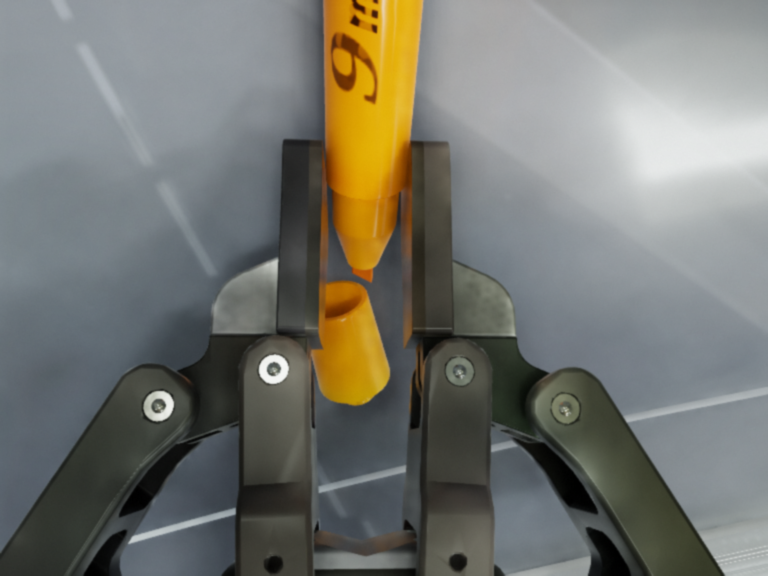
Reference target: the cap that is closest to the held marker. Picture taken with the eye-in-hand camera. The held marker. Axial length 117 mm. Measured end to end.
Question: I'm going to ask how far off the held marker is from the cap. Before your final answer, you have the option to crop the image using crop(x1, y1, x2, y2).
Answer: crop(240, 170, 440, 370)
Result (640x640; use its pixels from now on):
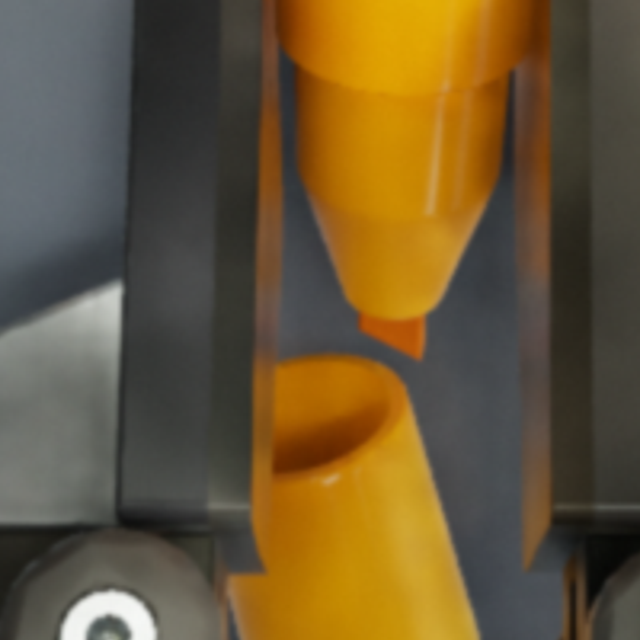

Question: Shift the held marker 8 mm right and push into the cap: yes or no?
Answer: No. That move goes the wrong way. Tilt the held marker's rear end 12 degrees left and 6 degrees to the far side, pivoting on its leading end. Shift the held marker 8 mm left. Then guide it straight in.

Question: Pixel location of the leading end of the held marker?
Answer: (398, 349)

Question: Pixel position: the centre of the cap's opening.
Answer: (299, 415)

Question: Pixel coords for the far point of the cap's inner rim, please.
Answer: (288, 365)

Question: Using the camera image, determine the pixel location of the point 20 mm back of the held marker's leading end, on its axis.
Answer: (408, 112)

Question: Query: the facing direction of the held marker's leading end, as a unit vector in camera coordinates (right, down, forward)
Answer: [-0.05, 0.78, 0.62]

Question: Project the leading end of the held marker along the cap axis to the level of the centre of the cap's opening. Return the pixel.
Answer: (405, 376)

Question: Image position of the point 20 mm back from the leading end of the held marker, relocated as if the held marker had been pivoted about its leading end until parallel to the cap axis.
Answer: (342, 107)
